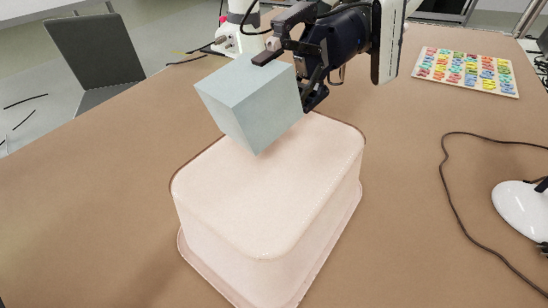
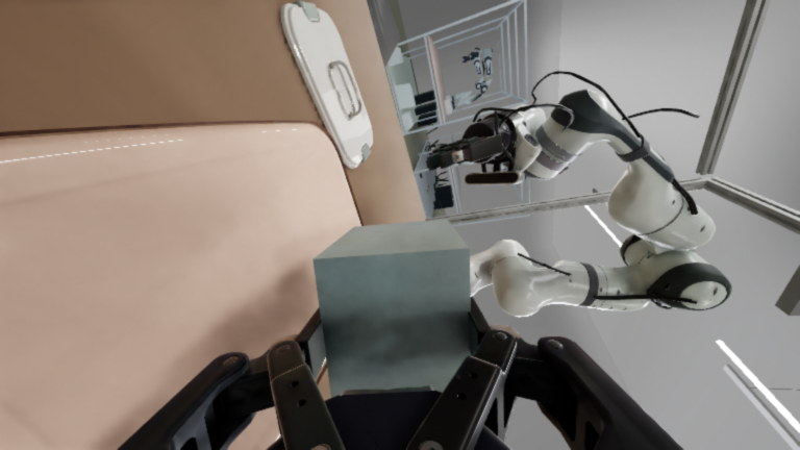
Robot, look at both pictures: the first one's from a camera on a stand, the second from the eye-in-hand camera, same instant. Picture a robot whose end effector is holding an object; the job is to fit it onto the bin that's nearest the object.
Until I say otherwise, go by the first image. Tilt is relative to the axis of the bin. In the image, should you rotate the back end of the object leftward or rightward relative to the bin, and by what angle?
Rightward, 14.8°
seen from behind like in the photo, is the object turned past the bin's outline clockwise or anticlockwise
clockwise
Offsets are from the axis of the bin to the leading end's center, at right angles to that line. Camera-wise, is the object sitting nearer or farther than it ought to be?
farther
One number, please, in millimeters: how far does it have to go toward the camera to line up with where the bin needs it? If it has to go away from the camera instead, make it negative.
+26.0 mm
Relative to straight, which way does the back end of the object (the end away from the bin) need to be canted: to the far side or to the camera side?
Far side
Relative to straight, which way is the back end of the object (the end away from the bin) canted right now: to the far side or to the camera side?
Camera side
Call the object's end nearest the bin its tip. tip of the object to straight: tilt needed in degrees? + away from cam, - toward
-3.1°
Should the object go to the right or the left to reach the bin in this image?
The right
